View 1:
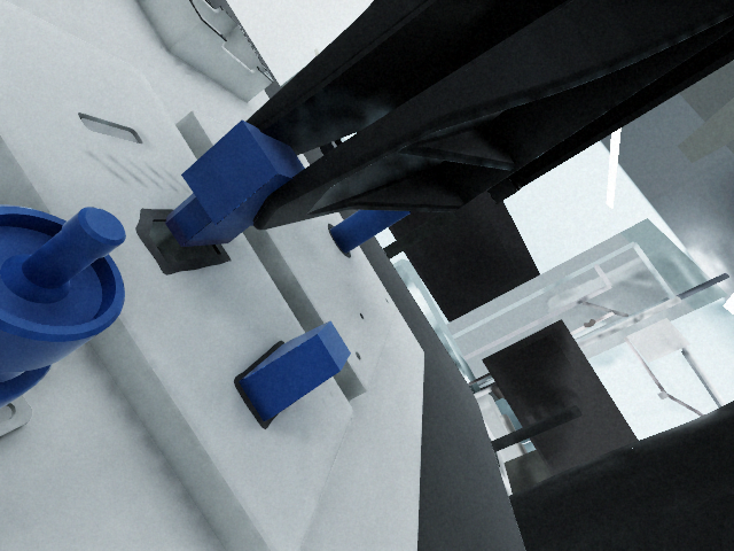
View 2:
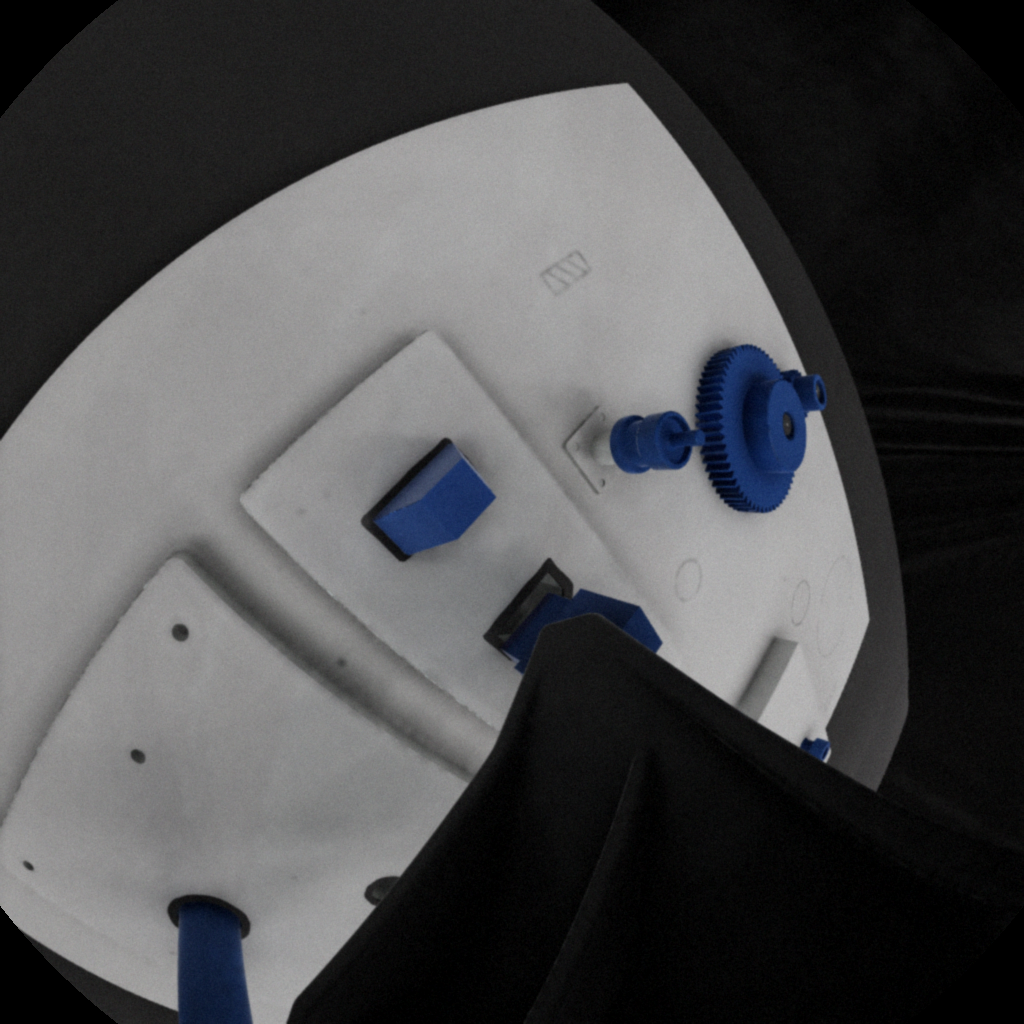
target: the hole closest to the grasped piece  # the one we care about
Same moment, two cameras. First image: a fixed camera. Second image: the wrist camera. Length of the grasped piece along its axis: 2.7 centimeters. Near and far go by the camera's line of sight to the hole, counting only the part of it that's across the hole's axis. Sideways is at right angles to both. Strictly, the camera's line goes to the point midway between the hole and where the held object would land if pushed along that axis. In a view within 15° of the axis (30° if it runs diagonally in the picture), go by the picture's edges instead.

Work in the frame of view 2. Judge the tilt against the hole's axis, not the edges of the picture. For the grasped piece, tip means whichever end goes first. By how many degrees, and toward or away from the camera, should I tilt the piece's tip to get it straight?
3 degrees, away from the camera.
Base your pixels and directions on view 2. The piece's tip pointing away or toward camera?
toward
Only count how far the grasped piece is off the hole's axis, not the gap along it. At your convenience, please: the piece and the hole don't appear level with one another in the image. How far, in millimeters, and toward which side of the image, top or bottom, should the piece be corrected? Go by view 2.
Toward the top, 3.1 mm
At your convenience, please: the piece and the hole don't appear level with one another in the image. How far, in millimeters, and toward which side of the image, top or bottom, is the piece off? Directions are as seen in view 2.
Toward the bottom, 3.1 mm
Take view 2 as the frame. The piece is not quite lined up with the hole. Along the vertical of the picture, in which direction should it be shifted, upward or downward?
Upward
